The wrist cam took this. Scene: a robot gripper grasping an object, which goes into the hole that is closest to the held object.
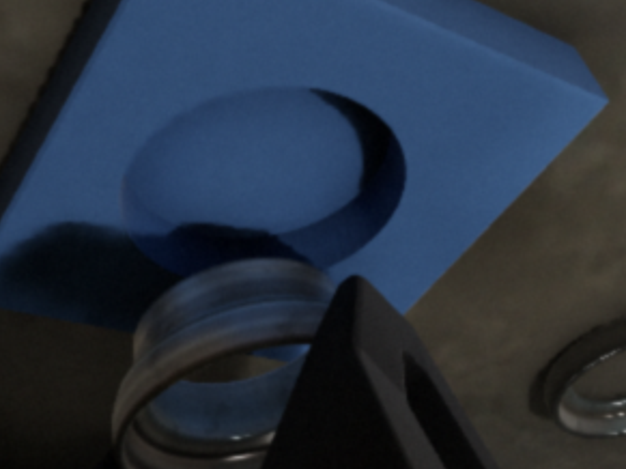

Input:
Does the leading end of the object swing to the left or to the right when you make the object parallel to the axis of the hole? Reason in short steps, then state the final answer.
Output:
Leading end at (240, 326)
10 mm back along its center line: (251, 381)
If it were straight, that would be at (246, 382)
The difference has a component of 5.7 px to the right
At about 6.66 px/mm, that's 5.7 / 6.66 = 0.9 mm
Its back end leans asin(0.9 / 10) = 5° that way, so its leading end points to the left
Answer: right
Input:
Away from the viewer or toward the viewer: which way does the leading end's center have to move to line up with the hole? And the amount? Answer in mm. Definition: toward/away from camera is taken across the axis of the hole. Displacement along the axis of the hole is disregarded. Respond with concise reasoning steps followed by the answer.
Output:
Leading end at (240, 326), hole at (266, 195)
Gap along the axis ≈ 8.9 mm
Pushed straight in, it lands at (235, 280)
Its miss has a component of 78.9 px away from the viewer
Scale that way ≈ 3.99 px/mm
Offset = 78.9 / 3.99 = 19.8 mm
Answer: toward, 19.8 mm
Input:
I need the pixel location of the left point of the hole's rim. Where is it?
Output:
(121, 217)
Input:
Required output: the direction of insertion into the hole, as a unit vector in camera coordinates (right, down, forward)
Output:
[-0.18, -0.60, 0.78]
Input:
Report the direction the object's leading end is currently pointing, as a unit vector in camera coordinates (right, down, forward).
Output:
[-0.26, -0.59, 0.76]
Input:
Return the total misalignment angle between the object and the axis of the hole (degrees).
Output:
5°
